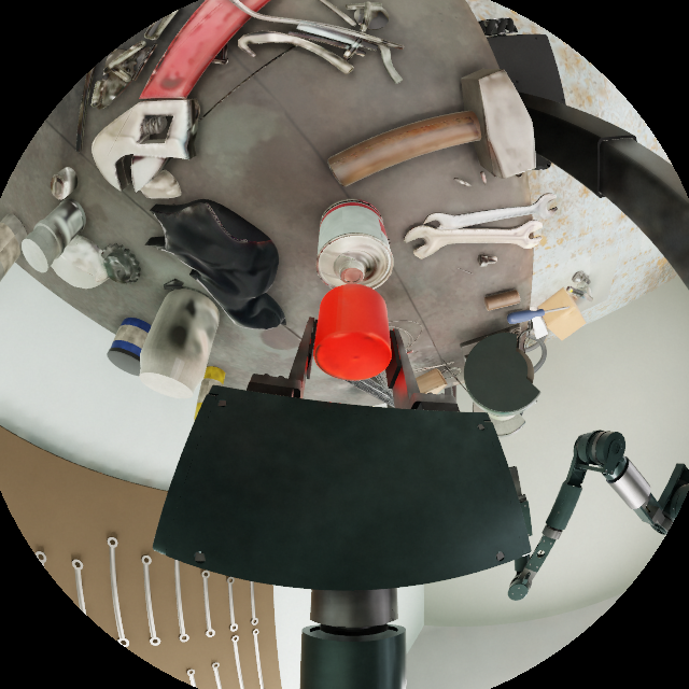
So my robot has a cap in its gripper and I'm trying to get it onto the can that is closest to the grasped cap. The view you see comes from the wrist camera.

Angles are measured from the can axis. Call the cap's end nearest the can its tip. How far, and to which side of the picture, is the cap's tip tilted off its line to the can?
2.6° to the right

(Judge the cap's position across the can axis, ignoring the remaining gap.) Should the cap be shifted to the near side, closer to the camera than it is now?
Yes

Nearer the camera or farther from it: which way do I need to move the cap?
Nearer the camera.

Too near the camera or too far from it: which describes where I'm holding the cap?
Too far from it.

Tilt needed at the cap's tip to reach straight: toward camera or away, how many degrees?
Toward, 9.1°

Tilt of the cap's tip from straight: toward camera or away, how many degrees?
Away, 9.1°

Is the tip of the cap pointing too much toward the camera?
No
